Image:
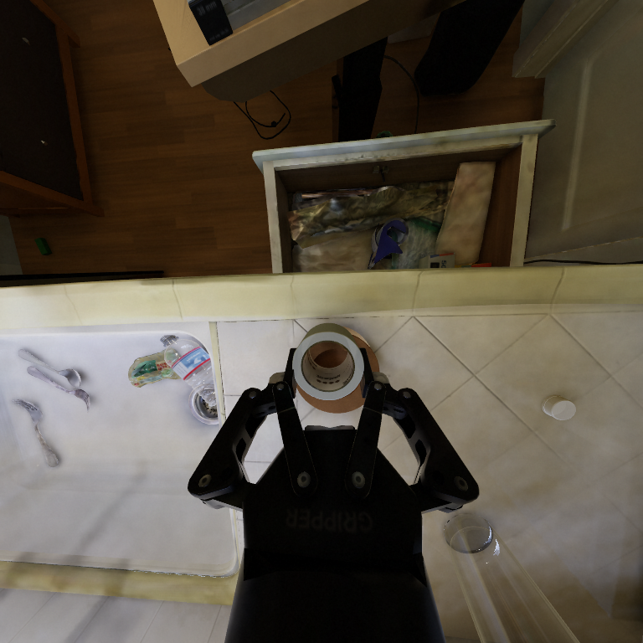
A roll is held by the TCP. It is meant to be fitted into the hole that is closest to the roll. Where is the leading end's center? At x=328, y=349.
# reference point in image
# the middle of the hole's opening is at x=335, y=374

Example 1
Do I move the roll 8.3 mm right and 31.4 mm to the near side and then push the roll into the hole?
No. That move goes the wrong way. Move the roll 8.3 mm right and 31.4 mm to the far side. Then slide it straight in.
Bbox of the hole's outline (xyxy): [310, 349, 361, 398]
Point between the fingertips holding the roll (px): x=327, y=351
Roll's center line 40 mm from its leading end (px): x=327, y=363
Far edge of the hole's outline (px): x=335, y=398
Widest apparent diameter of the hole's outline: 52 px
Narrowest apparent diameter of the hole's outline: 49 px
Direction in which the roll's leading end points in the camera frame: [0.05, -0.13, 0.99]
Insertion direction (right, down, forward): [0.07, -0.14, 0.99]
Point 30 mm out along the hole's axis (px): x=336, y=387

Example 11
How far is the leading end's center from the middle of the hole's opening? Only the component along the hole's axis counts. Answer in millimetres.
Hard to tell from this far: about 4 to 27 mm. A closer look would help.
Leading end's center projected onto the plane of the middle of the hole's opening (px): x=328, y=346
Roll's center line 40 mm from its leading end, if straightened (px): x=327, y=363
